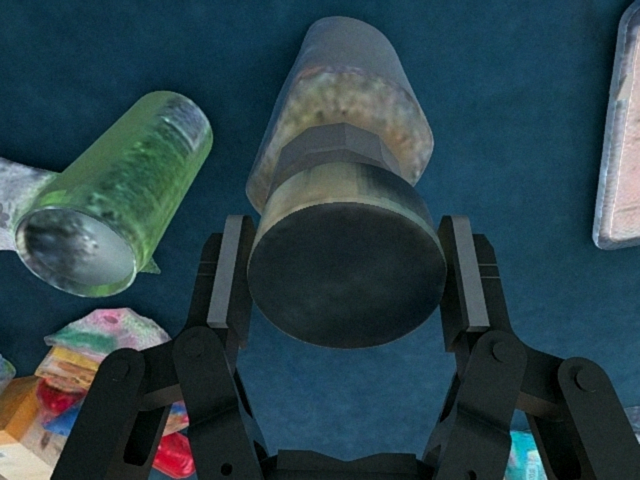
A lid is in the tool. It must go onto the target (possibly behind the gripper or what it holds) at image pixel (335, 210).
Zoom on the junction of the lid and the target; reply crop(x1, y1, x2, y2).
crop(240, 90, 520, 370)
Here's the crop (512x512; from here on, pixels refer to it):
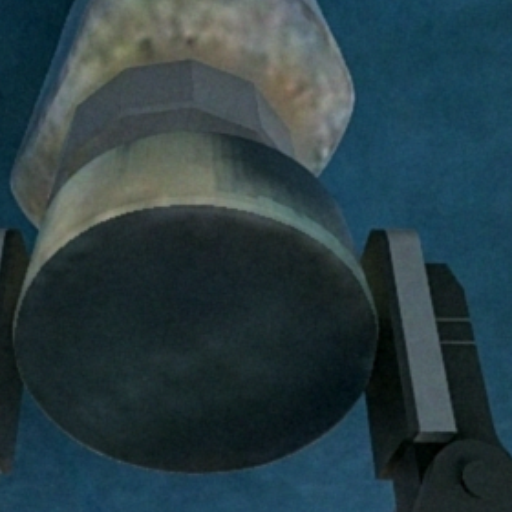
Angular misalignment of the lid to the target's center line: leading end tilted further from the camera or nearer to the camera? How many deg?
1.1° further
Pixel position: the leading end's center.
(191, 273)
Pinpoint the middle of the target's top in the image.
(174, 219)
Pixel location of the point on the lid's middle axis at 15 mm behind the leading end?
(192, 323)
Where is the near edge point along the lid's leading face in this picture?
(192, 128)
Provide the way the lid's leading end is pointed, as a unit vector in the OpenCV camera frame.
[0.04, -0.59, 0.80]
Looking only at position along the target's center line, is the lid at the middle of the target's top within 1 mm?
No
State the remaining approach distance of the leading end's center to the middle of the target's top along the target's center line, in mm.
19.5 mm
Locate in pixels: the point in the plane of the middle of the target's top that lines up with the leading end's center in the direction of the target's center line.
(190, 218)
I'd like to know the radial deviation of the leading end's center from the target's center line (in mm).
3.4
